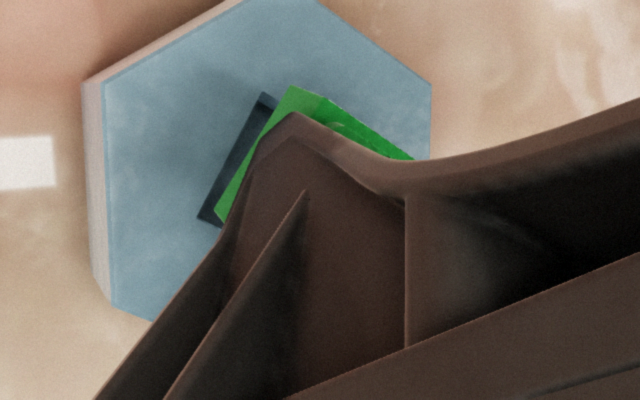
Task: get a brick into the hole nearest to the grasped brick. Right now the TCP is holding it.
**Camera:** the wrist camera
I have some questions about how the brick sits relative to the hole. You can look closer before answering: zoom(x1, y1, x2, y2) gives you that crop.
zoom(160, 40, 490, 370)
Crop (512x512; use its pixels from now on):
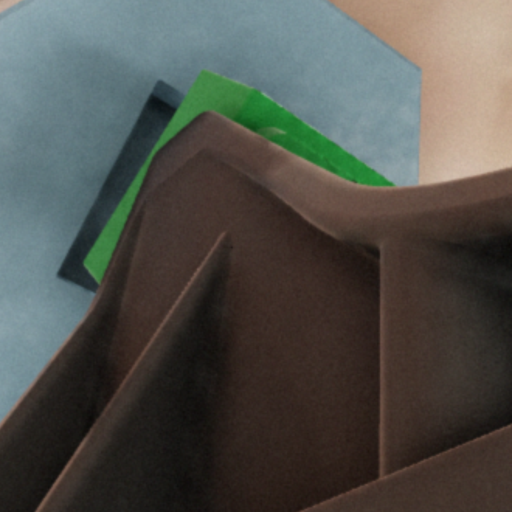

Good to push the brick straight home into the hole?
Not yet. Swing the brick's rear end 9° up in the image, pivoting on its leading end. Move the brick 2.5 mm down in the image. Then guide it straight in.

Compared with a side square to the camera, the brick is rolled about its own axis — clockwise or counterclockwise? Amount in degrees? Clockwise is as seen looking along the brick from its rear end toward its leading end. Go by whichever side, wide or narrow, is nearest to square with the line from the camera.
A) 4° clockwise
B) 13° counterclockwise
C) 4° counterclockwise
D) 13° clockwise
C
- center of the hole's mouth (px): (196, 226)
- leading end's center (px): (230, 219)
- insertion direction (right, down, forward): [-0.44, -0.15, 0.88]
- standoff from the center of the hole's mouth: 10.0 mm
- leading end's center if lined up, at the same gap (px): (224, 235)
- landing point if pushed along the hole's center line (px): (202, 211)
